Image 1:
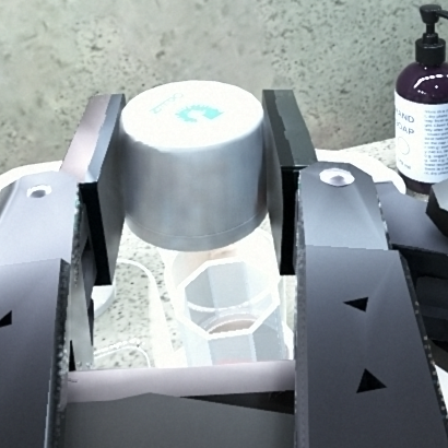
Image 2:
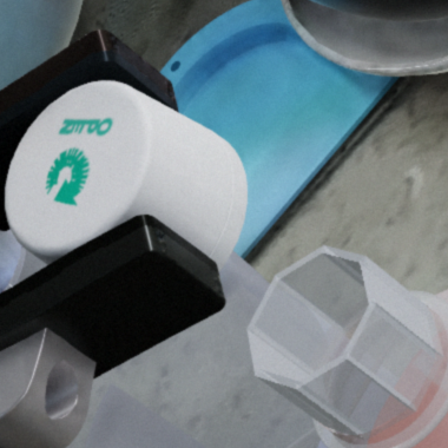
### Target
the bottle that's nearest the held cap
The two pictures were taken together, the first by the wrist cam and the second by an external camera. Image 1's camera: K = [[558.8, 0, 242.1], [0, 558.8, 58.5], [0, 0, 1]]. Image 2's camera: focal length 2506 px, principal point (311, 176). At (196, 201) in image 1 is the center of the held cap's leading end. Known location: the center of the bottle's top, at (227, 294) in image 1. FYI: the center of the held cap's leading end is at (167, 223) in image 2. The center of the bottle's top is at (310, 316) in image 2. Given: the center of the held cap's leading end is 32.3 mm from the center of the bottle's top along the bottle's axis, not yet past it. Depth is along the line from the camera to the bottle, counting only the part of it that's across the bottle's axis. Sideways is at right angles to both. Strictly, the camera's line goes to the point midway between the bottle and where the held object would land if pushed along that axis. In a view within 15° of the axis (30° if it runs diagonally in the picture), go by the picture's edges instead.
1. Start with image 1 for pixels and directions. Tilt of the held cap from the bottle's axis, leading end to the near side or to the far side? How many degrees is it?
far side, 1°
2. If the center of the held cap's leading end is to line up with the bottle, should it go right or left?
right
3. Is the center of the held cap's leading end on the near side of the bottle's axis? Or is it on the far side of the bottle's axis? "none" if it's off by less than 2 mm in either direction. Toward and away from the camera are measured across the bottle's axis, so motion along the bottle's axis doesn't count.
near side
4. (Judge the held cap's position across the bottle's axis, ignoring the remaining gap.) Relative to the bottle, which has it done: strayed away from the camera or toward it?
toward
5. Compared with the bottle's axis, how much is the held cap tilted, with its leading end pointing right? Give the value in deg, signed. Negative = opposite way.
-6
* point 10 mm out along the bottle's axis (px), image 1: (222, 264)
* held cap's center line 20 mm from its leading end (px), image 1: (192, 123)
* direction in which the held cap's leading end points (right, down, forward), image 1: [0.01, 0.92, 0.39]
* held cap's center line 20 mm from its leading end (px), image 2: (86, 173)
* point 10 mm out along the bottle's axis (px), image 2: (273, 288)
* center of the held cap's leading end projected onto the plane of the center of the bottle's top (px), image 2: (288, 315)
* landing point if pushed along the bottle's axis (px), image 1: (216, 309)
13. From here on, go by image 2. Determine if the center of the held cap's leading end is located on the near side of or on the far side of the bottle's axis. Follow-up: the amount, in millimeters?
far side, 4.5 mm
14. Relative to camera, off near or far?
Far
